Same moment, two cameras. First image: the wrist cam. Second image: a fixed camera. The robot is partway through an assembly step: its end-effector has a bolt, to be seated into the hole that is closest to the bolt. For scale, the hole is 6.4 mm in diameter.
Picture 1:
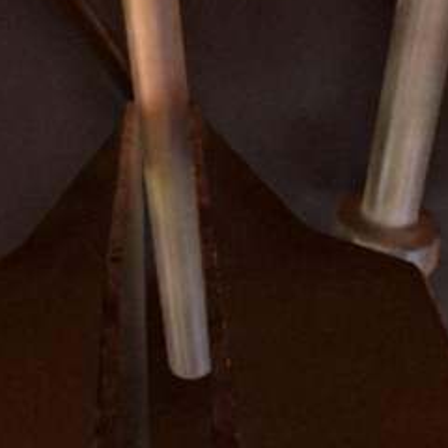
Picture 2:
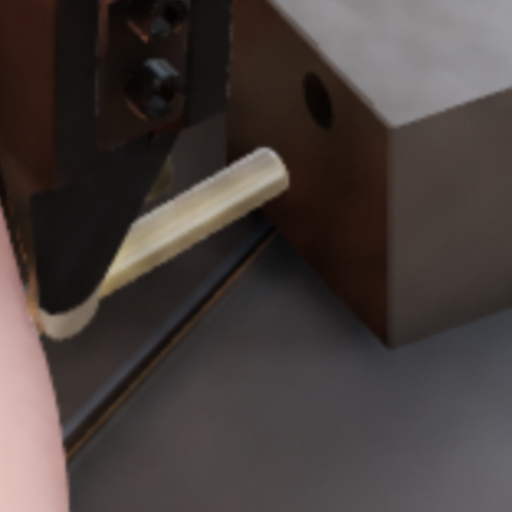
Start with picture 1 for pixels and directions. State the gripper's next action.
Tilt the bolt's back end 9 degrees to the right and 6 degrees toward the viewer, pivoting on its leading end. Shift the bolt 5.2 mm to the right and 1.2 mm toward the viewer. Then guide it straight in.
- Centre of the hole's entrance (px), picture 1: [235, 428]
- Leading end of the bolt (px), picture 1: [192, 364]
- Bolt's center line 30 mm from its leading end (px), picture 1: [162, 109]
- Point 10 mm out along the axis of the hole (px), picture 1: [243, 362]
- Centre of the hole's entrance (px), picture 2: [318, 100]
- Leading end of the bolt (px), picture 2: [276, 167]
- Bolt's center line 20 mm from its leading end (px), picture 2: [116, 260]
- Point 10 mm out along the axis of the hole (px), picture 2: [232, 130]
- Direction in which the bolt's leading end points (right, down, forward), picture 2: [0.80, -0.47, 0.38]
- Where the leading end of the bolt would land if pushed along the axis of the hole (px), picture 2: [340, 145]
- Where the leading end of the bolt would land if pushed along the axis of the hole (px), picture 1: [189, 412]
